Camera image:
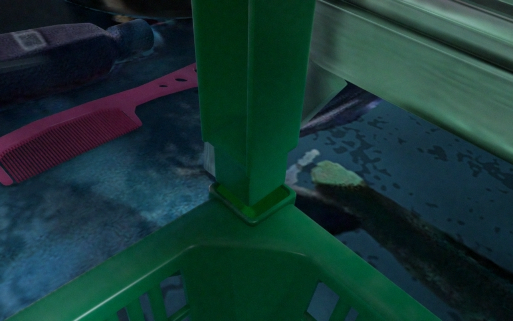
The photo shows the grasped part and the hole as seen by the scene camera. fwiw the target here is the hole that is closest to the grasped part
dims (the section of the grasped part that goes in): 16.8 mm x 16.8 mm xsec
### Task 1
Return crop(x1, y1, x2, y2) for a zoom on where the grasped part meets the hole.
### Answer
crop(90, 20, 370, 300)
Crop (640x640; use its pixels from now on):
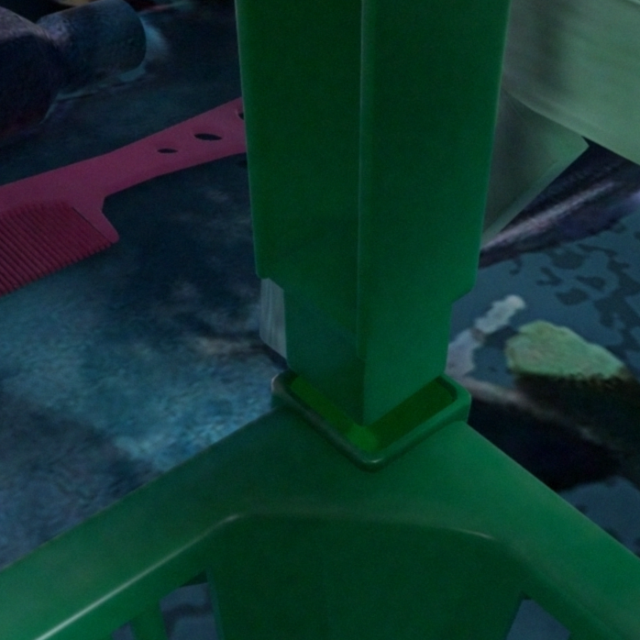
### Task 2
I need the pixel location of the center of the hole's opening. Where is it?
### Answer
(372,387)
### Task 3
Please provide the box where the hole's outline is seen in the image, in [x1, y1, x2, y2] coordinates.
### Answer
[281, 327, 462, 455]
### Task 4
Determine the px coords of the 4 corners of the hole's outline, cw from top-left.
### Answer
(281,380), (374,327), (462,394), (371,455)
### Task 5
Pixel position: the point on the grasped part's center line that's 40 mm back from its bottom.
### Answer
(372,133)
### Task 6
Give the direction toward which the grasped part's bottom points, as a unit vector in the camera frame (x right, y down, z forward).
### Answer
[-0.03, 0.71, 0.70]
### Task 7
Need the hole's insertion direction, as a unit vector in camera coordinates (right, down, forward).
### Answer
[-0.10, 0.76, 0.65]
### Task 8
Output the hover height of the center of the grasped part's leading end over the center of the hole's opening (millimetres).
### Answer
1.5 mm
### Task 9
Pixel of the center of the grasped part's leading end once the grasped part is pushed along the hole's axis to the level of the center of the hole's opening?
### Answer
(365,377)
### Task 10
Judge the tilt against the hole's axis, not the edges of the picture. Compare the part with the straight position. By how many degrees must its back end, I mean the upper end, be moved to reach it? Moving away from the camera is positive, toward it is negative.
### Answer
+5°
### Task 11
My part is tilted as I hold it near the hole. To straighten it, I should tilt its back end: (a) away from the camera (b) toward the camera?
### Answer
a
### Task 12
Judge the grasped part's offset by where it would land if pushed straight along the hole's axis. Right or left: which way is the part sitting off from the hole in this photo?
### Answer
left
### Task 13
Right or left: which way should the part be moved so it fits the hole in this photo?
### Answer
right
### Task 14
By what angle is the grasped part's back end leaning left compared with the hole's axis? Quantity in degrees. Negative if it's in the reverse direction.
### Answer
4
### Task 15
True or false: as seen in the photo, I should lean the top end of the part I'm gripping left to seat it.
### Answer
False
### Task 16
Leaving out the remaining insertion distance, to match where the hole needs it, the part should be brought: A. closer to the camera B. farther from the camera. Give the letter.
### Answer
A
